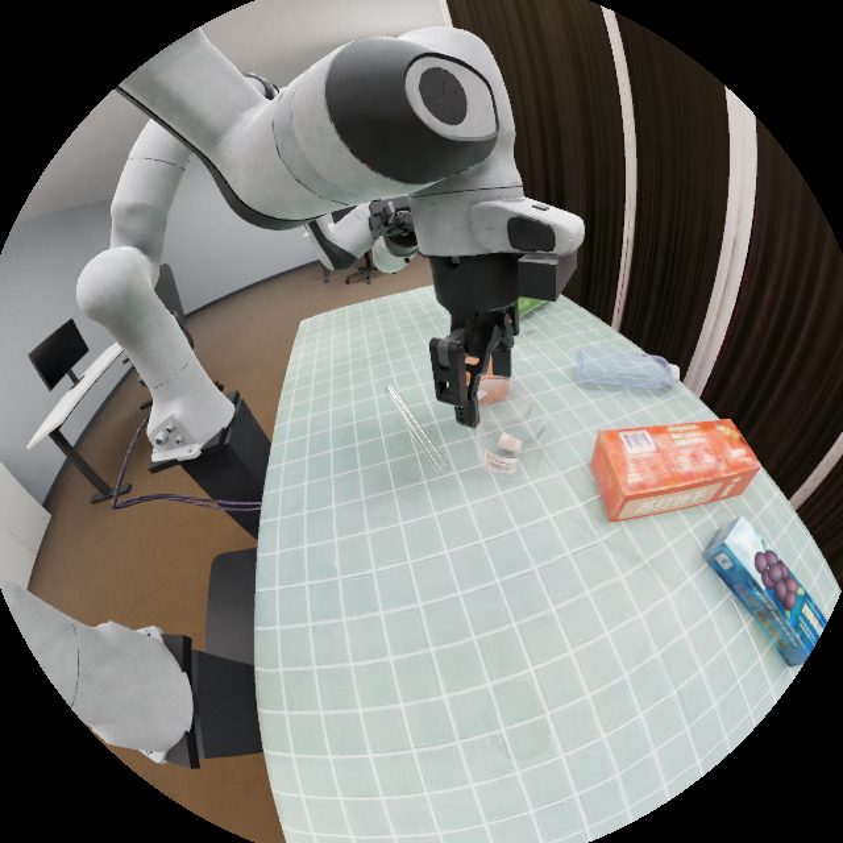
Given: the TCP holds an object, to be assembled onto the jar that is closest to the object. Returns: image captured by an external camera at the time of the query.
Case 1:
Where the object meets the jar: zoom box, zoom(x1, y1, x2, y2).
zoom(390, 350, 560, 520)
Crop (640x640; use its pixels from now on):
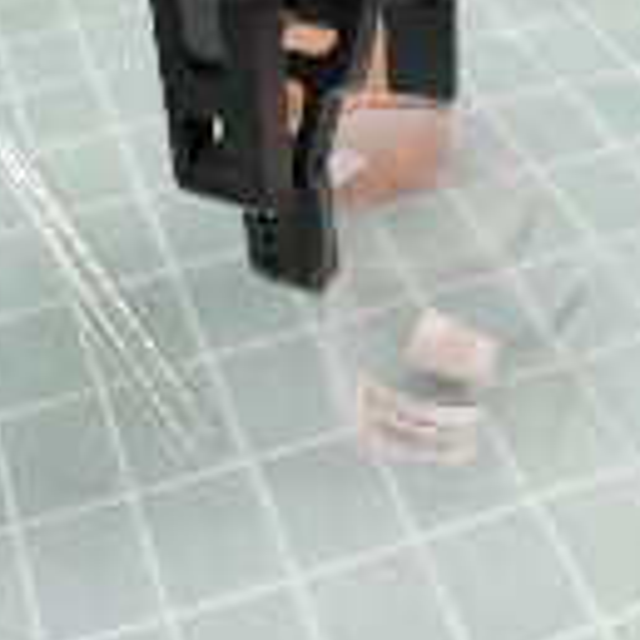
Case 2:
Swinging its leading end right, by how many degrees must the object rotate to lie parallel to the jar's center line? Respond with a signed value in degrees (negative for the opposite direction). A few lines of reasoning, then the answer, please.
Leading end at (390, 206)
10 mm back along its center line: (390, 179)
If it were straight, that would be at (390, 179)
The difference has a component of 0.1 px left
At about 3.5 px/mm, that's 0.1 / 3.5 = 0.0 mm
Its top leans asin(0.0 / 10) = 0° that way
=> 0
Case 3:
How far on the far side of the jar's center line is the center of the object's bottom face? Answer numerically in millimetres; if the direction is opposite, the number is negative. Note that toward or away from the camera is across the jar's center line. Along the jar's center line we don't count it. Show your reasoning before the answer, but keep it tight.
Leading end at (390, 206), jar at (461, 249)
Gap along the axis ≈ 10.4 mm
Pushed straight on, it lands at (391, 233)
Its miss has a component of 14.5 px away from the camera
Scale that way ≈ 2.33 px/mm
Offset = 14.5 / 2.33 = 6.2 mm
=> +6.2
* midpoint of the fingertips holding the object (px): (365, 190)
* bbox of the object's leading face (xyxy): [249, 120, 531, 310]
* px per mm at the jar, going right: 3.4
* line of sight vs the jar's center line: 47 degrees
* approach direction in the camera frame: [0.16, 0.72, 0.68]
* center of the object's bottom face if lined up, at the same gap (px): (463, 222)
